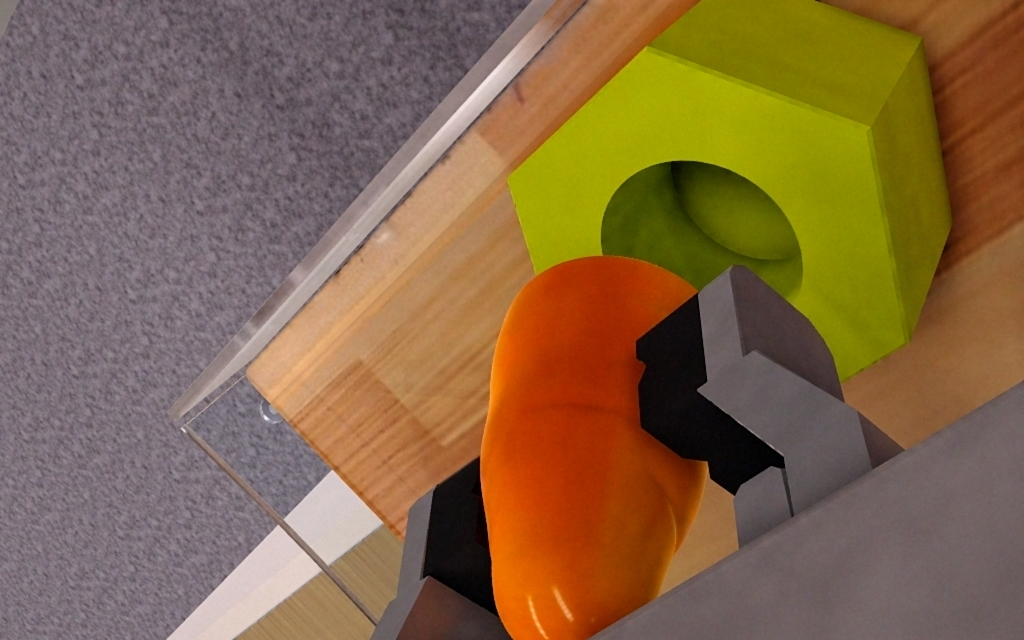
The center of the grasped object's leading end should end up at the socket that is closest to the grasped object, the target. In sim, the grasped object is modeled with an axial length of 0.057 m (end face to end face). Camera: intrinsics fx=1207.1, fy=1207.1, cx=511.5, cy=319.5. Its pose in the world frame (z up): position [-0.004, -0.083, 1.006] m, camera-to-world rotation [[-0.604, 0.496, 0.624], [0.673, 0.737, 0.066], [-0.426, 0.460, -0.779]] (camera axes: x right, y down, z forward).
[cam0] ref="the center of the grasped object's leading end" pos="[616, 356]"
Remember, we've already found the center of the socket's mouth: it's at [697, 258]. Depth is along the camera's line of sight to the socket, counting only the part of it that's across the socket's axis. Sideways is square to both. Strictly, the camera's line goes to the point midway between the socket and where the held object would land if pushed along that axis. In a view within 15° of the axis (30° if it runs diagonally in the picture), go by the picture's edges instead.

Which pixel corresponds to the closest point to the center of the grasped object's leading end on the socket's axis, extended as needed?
[629, 351]
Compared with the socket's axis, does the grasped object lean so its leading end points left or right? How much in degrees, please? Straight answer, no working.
11.0 deg left
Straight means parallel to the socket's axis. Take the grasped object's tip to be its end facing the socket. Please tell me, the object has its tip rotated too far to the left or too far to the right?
Too far to the left.
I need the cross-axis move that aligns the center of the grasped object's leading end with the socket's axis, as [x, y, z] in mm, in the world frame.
[-2.1, 0.5, 0.0]
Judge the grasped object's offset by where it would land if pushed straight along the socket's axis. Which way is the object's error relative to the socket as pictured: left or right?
Left
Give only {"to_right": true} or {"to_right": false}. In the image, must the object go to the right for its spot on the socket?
{"to_right": true}
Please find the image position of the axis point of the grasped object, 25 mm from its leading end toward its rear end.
[586, 465]
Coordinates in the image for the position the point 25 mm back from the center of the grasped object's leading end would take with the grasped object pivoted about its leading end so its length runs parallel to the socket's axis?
[540, 458]
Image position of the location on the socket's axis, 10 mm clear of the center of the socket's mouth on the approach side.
[676, 287]
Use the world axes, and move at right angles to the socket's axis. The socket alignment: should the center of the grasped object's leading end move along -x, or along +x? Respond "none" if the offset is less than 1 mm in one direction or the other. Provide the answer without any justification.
-x
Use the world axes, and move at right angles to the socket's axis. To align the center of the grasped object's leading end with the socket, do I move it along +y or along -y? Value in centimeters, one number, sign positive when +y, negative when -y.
0.05
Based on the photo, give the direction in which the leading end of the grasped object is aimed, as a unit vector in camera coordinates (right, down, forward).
[0.21, -0.48, 0.85]
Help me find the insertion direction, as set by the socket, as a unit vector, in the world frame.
[0.00, 0.00, -1.00]
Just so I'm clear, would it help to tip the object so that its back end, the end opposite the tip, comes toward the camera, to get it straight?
No
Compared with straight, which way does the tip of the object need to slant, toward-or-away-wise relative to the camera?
Toward the camera
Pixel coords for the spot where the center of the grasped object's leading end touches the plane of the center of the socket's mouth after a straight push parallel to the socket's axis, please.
[686, 263]
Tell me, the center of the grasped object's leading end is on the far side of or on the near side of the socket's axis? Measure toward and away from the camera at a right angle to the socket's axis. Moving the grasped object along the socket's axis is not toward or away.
far side
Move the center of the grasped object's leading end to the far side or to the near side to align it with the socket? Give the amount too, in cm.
0.19 cm to the near side
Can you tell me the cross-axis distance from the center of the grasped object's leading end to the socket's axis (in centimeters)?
0.22
